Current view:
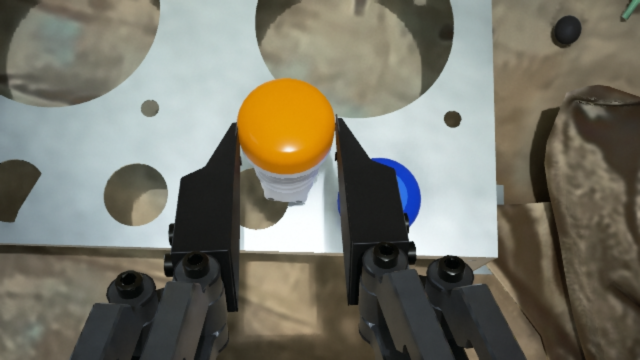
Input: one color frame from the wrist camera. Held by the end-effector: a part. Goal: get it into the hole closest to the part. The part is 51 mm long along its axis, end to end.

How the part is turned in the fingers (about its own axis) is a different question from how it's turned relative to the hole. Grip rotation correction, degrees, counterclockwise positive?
+8°
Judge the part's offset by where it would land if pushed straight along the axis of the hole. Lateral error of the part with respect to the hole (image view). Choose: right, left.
Right
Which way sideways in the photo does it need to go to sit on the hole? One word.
left
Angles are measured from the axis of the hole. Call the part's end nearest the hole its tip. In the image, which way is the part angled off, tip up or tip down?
Tip down
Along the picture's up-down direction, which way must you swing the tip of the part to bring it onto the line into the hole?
Upward
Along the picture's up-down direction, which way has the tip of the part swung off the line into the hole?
Downward
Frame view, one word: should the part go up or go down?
down
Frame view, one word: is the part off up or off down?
up
